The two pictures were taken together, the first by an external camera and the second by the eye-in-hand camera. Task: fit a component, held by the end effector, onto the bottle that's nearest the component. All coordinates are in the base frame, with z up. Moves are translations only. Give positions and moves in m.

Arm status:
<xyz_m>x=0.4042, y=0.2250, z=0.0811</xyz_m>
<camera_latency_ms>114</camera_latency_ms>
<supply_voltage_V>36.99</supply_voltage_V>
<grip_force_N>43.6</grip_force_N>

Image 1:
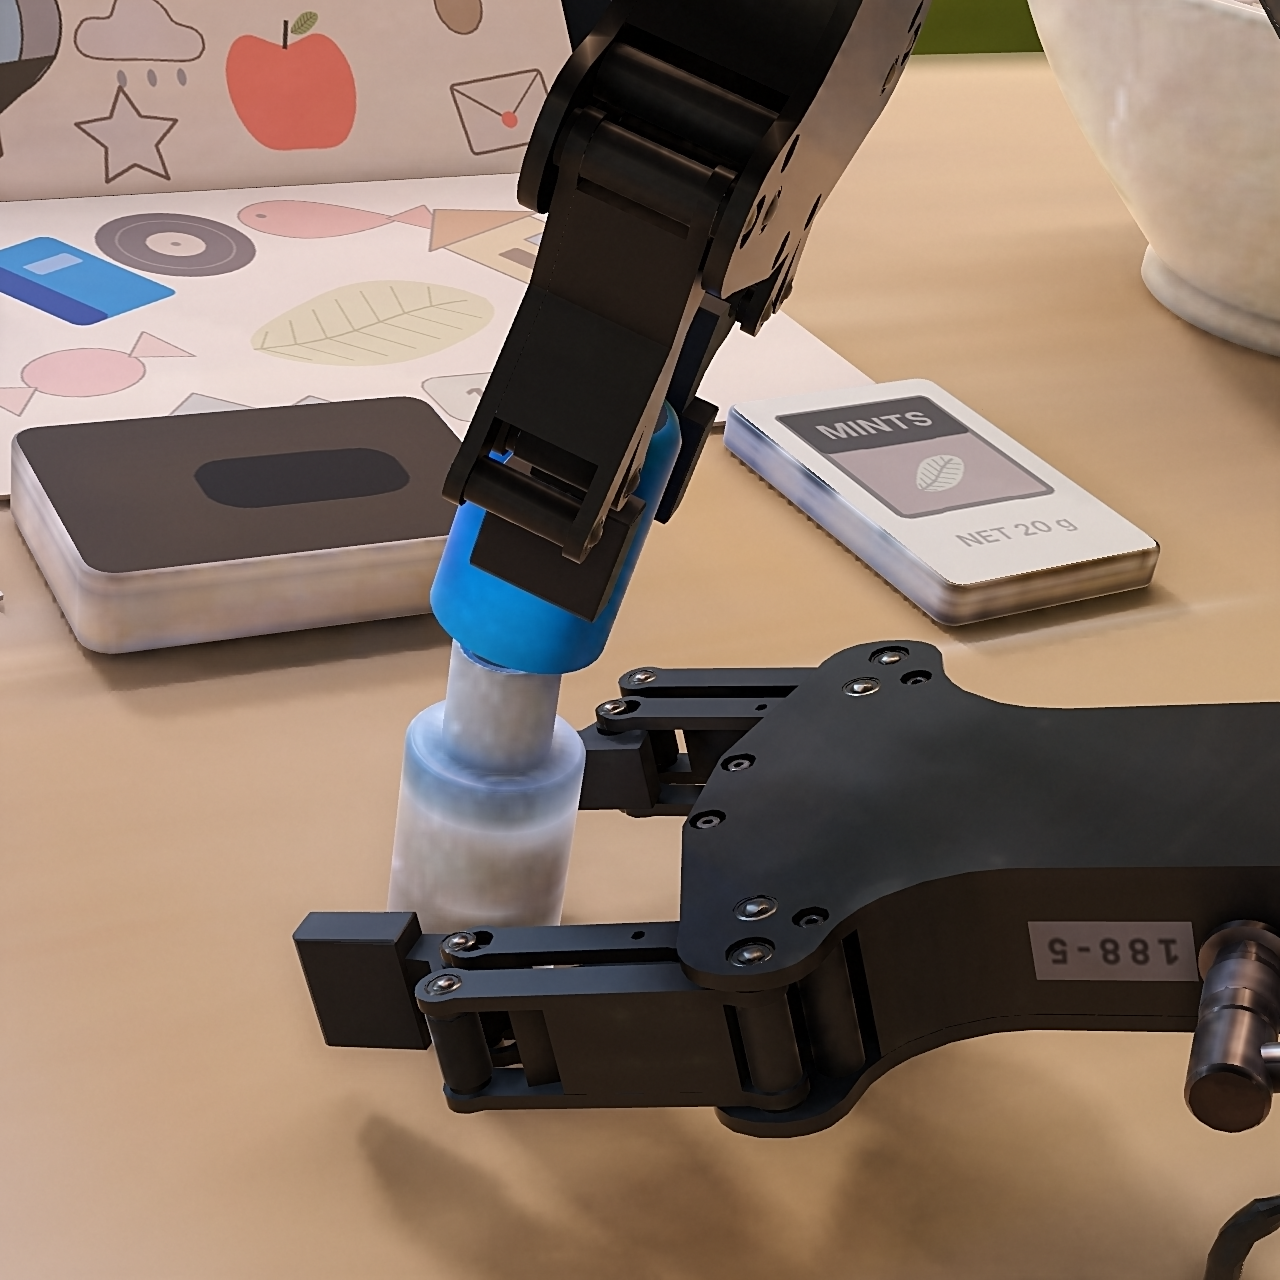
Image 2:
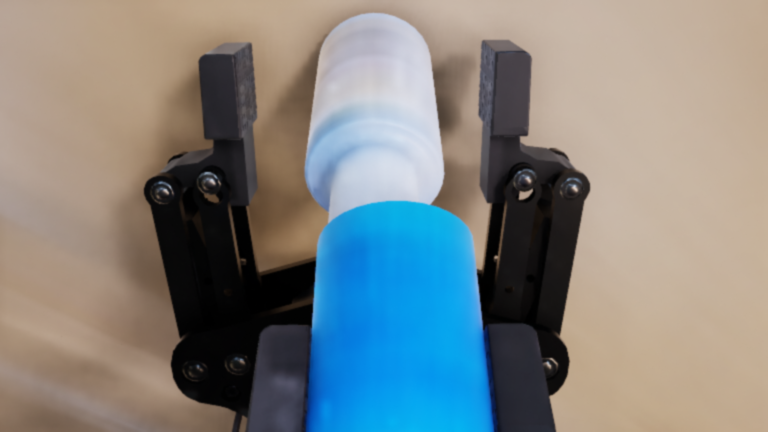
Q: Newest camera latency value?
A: 114 ms

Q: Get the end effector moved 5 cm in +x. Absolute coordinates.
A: x=0.4542, y=0.2250, z=0.0811
